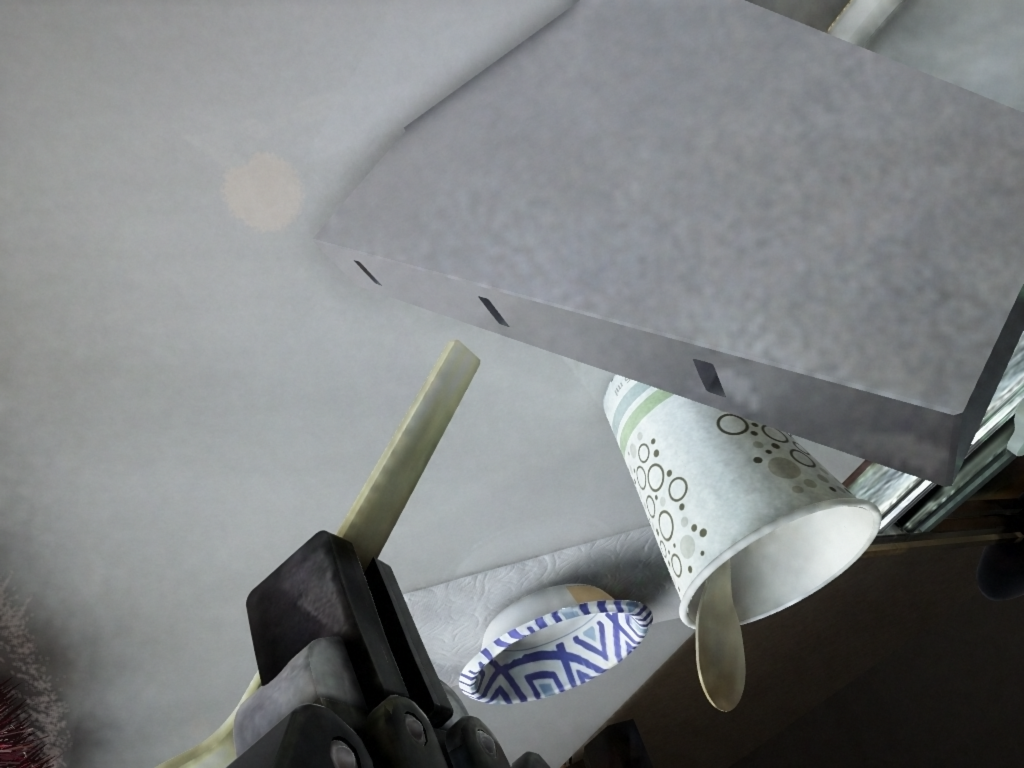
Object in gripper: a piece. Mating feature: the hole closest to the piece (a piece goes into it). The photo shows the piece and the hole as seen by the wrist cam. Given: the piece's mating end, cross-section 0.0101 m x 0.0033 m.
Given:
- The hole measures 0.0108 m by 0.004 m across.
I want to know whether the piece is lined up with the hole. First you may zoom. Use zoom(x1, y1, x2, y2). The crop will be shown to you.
zoom(300, 220, 560, 480)
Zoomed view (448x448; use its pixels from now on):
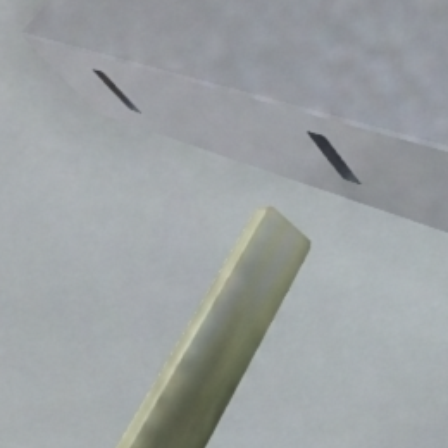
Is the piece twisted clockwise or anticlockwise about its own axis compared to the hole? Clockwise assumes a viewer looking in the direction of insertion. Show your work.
Across its leading end, its midline runs from (263, 203) to (307, 244)
Matched to the hole, that would run from (267, 204) to (302, 243)
So it's rolled about 11° anticlockwise
Answer: Anticlockwise
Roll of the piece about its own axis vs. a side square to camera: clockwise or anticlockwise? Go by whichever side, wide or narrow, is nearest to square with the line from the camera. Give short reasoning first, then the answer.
Across its leading end, its midline runs from (263, 203) to (307, 244)
Square to the camera, that would run from (255, 207) to (315, 241)
So it's rolled about 33° clockwise
Answer: Clockwise
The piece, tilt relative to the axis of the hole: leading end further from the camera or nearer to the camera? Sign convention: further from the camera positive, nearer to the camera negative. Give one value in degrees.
8
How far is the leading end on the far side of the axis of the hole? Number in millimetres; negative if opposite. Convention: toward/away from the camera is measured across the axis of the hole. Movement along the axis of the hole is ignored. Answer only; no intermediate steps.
6.7
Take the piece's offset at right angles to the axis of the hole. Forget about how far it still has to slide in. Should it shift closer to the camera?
Yes
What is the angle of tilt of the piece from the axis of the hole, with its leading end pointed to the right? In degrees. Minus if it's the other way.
-7
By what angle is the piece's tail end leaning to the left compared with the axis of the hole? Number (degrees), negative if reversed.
-7
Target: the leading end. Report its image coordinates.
(285, 224)
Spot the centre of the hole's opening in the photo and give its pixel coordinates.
(334, 158)
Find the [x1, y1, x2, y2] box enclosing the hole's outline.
[304, 130, 362, 185]
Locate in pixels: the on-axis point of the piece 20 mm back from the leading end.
(217, 346)
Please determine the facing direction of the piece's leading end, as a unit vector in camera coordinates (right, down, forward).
[0.43, -0.83, 0.36]
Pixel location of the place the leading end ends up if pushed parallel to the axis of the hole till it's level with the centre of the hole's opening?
(325, 170)
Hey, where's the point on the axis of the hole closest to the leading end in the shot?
(292, 214)
